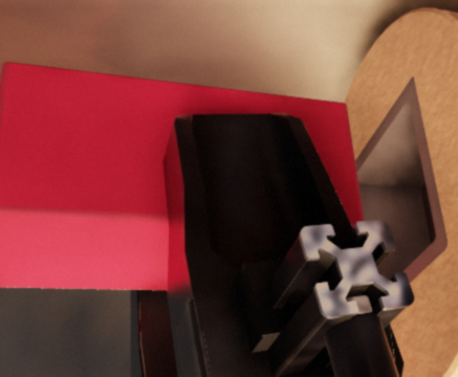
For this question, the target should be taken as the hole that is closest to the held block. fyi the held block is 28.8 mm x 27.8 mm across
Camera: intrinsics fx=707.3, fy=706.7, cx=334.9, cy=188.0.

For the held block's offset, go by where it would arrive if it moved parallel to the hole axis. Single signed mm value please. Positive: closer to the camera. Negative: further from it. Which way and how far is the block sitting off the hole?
-7.3
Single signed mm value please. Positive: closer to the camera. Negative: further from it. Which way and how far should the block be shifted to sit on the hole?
7.3
